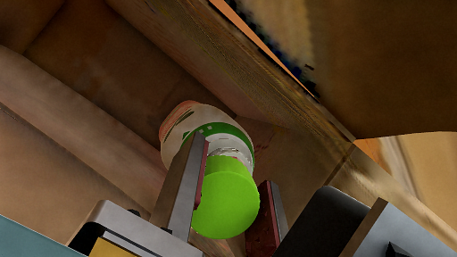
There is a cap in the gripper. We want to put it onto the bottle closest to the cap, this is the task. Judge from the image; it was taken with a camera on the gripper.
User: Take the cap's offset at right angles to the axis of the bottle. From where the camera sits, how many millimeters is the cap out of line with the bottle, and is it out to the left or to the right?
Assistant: 11.0 mm, to the left

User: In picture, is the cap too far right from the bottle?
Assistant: No

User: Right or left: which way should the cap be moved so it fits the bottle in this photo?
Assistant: right

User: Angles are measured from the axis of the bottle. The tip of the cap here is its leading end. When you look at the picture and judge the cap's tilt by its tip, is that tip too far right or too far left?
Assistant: The tip is too far right.

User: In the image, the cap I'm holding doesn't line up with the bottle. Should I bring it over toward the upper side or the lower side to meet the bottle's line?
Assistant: lower

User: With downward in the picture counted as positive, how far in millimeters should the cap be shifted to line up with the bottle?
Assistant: +1.2 mm

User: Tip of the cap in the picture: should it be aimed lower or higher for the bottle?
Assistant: lower
